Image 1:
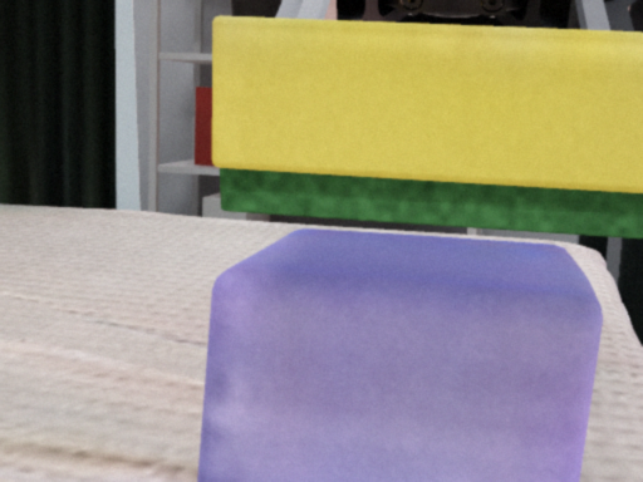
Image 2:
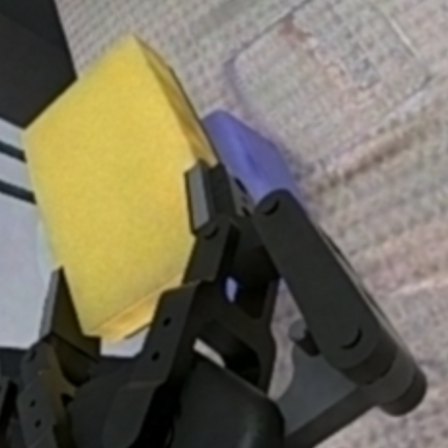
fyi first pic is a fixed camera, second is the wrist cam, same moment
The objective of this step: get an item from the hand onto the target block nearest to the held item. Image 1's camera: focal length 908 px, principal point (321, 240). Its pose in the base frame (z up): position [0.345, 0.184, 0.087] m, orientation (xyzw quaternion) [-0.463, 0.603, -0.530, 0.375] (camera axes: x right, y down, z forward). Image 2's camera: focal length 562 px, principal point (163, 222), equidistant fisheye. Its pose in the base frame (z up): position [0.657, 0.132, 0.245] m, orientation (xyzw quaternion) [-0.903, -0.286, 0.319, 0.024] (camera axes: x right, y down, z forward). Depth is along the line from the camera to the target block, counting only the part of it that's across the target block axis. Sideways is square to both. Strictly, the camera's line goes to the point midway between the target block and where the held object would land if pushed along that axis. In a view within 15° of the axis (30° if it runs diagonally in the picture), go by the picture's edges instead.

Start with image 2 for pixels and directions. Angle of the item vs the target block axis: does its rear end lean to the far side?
yes
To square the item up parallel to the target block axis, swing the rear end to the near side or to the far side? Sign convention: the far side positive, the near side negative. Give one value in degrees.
-1.5
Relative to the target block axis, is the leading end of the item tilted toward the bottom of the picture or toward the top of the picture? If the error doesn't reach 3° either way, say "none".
none
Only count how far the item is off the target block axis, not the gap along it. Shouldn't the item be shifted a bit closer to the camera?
Yes
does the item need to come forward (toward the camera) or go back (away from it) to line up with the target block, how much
forward, 6 mm
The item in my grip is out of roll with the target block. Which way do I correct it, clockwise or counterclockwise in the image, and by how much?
Clockwise, by 2.7°.
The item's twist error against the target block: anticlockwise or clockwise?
The twist error is anticlockwise.
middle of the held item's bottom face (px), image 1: (437, 188)
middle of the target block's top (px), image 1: (418, 254)
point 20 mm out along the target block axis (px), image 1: (423, 160)
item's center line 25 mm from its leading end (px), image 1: (446, 64)
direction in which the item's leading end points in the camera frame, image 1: [-0.05, 0.98, 0.18]
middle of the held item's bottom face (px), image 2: (150, 196)
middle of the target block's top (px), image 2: (180, 210)
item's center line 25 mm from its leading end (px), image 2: (110, 177)
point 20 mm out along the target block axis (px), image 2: (153, 198)
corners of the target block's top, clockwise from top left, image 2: (101, 187), (217, 104), (281, 240), (142, 318)
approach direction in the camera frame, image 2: [0.56, 0.23, 0.79]
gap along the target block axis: 15 mm
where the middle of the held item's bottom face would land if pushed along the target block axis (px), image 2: (170, 205)
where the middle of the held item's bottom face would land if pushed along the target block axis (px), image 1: (433, 260)
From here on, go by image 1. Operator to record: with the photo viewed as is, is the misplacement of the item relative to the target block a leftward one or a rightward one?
Rightward
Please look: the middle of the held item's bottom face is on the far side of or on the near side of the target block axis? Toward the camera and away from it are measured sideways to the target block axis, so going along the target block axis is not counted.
near side
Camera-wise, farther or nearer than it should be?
Nearer
